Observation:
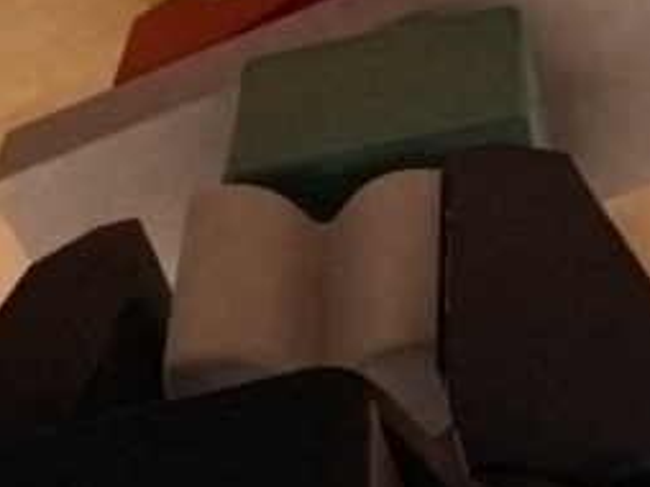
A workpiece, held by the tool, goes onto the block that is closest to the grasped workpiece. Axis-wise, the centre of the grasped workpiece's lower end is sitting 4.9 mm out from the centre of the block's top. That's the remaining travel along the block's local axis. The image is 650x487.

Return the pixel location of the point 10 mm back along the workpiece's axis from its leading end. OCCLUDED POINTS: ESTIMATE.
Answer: (330, 351)
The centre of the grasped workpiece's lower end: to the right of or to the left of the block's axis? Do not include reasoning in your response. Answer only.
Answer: Left
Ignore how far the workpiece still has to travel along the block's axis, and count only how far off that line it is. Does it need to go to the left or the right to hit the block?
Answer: right
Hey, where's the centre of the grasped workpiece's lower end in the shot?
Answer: (332, 283)
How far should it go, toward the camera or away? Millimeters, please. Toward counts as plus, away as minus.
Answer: -3 mm
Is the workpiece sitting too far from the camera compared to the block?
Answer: No
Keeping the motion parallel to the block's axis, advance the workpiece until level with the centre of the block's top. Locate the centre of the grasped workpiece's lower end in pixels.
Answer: (334, 256)
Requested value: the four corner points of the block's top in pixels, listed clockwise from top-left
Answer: (216, 181), (524, 123), (579, 385), (291, 435)
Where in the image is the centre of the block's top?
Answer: (402, 286)
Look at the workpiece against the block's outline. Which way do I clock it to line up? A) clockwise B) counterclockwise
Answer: B
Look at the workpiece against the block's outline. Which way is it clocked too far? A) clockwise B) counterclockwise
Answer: A
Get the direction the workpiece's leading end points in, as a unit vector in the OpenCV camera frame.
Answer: [-0.01, -0.55, 0.84]
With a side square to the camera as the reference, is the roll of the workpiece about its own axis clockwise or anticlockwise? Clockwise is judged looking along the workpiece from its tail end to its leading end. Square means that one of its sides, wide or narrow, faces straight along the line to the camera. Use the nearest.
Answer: Anticlockwise
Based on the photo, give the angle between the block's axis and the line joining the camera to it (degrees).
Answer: 31 degrees
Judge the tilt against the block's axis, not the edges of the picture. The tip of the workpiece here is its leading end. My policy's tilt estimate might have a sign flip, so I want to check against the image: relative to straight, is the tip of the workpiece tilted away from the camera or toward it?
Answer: The tip is tilted toward the camera.
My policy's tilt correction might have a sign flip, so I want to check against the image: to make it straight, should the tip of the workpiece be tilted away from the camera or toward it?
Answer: The tip should be tilted away from the camera.
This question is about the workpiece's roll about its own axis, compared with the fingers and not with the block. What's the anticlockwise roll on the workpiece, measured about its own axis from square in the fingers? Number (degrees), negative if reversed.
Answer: -12
